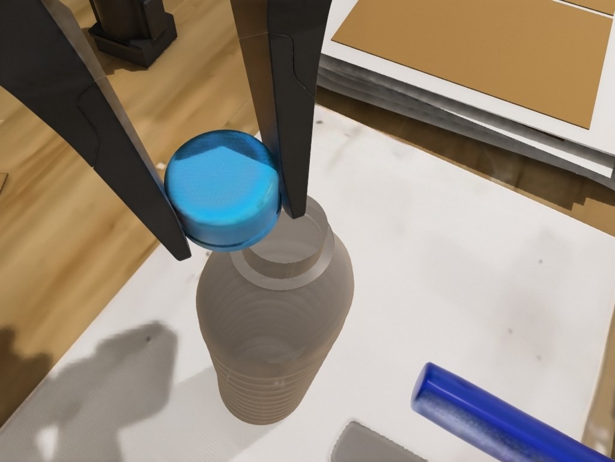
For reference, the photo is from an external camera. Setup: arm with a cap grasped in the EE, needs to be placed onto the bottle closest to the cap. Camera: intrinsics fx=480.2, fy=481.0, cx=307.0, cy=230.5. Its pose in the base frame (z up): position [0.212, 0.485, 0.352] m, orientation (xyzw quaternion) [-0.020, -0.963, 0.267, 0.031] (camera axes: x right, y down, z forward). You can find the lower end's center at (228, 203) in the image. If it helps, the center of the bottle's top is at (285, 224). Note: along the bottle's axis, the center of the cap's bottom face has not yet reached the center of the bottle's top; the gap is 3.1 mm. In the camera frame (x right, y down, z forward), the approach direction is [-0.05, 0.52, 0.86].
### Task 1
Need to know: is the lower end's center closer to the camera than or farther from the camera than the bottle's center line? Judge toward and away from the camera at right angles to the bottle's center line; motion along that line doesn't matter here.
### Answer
farther

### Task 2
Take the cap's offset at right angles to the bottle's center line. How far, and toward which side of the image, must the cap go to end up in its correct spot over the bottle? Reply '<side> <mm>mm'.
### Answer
right 16.4mm

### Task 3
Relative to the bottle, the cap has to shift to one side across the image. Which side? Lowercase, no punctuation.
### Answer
right

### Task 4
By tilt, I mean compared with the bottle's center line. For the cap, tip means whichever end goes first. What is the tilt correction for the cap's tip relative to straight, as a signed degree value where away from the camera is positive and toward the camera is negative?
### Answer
-5°

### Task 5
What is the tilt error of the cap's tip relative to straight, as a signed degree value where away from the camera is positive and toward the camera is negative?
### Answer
+5°

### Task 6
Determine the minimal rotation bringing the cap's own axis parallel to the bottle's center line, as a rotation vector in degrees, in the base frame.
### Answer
[5, -3, 0]

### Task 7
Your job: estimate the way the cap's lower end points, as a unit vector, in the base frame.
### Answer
[-0.05, -0.08, -1.00]

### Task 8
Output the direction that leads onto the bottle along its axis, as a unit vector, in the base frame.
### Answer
[0.00, 0.00, -1.00]

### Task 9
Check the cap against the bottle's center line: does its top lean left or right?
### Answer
left

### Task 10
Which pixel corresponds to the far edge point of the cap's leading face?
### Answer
(226, 158)

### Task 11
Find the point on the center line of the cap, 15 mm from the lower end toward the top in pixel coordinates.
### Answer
(220, 175)

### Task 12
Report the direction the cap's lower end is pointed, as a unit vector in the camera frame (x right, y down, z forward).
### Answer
[0.00, 0.44, 0.90]

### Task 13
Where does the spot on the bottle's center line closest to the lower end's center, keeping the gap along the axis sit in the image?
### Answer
(285, 219)

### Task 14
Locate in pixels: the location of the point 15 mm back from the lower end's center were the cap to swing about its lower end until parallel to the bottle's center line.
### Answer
(223, 172)

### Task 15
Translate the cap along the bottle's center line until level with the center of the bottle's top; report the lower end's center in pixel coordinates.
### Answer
(229, 208)
